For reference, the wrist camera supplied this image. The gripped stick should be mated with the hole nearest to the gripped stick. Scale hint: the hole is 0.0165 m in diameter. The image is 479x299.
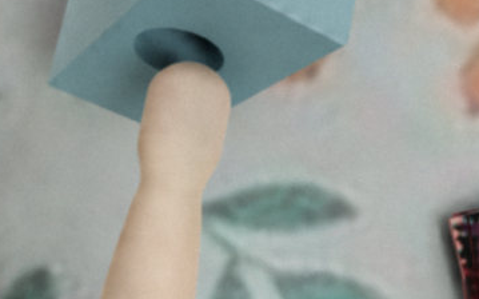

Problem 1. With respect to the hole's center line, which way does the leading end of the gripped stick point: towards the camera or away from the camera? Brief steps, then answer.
Leading end at (195, 66)
30 mm back along its center line: (162, 229)
If it were straight, that would be at (162, 226)
The difference has a component of 2.6 px away from the camera
At about 1.76 px/mm, that's 2.6 / 1.76 = 1.5 mm
Its tail end leans asin(1.5 / 30) = 3° that way, so its leading end points towards the camera
Final answer: towards

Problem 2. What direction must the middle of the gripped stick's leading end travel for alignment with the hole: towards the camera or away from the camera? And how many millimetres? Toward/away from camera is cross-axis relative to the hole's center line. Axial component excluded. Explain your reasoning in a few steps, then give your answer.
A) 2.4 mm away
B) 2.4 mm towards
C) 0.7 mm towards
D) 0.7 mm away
Leading end at (195, 66), hole at (178, 53)
Gap along the axis ≈ 2.9 mm
Pushed straight in, it lands at (198, 51)
Its miss has a component of 6.6 px towards the camera
Scale that way ≈ 2.78 px/mm
Offset = 6.6 / 2.78 = 2.4 mm
Final answer: A

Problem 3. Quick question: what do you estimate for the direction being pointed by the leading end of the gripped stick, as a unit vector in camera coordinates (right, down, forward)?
[0.19, -0.96, 0.18]

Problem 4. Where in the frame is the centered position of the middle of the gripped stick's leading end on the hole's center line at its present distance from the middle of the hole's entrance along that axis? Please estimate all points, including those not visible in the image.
(175, 68)

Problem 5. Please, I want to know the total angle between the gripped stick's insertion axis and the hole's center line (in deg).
3°
